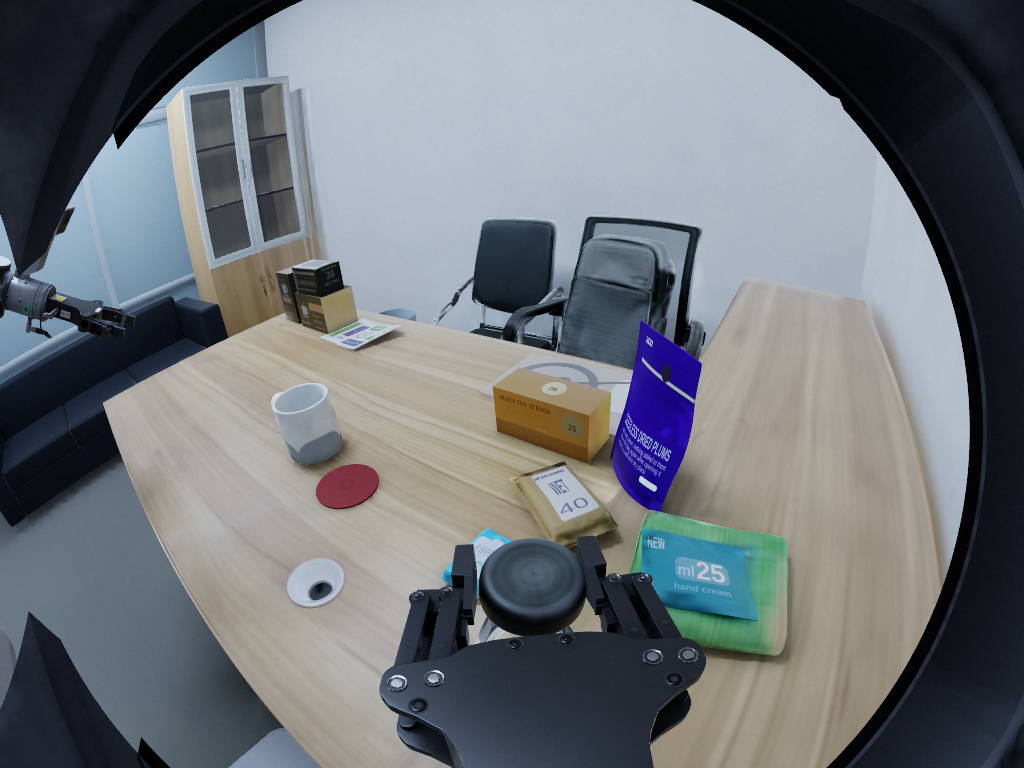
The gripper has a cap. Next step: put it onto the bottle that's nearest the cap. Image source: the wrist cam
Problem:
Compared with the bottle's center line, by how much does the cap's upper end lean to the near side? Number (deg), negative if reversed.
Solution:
0

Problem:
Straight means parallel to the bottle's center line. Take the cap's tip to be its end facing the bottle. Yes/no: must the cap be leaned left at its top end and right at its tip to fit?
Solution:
yes

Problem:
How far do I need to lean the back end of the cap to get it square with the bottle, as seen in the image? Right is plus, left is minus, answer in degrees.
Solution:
-4°

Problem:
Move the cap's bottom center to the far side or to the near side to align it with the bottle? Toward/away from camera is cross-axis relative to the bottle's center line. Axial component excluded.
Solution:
Near side
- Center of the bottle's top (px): (522, 635)
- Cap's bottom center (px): (532, 593)
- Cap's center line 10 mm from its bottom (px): (533, 578)
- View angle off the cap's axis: 35°
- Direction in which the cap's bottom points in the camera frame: [-0.01, 0.88, 0.48]
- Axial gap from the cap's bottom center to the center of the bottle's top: 15.6 mm
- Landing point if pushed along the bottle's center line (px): (533, 613)
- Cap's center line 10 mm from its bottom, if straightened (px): (531, 578)
